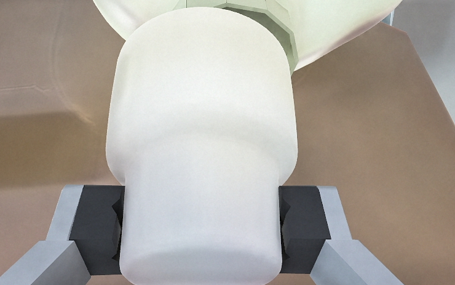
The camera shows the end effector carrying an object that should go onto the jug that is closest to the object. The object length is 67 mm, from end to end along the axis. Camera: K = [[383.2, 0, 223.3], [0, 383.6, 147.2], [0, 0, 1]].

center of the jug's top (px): (228, 65)
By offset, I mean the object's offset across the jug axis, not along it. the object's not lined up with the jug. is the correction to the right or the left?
to the right
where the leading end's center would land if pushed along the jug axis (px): (203, 58)
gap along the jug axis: 10.0 mm
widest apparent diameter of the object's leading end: 170 px
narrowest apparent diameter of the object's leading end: 126 px
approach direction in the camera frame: [-0.06, -0.81, 0.58]
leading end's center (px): (203, 78)
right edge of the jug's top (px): (298, 60)
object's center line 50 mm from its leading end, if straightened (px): (208, 211)
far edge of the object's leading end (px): (209, 130)
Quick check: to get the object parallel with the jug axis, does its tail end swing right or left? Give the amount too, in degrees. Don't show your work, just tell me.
right, 2.0°
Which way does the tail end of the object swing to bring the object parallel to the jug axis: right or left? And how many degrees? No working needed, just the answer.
right, 2.0°
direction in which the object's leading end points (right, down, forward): [-0.02, -0.81, 0.59]
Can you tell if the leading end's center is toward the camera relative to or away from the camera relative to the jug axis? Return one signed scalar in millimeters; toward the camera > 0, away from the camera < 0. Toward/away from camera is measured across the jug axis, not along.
+3.8
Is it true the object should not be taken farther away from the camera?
No
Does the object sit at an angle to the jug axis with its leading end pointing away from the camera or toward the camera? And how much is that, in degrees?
away, 0.3°
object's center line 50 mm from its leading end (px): (202, 211)
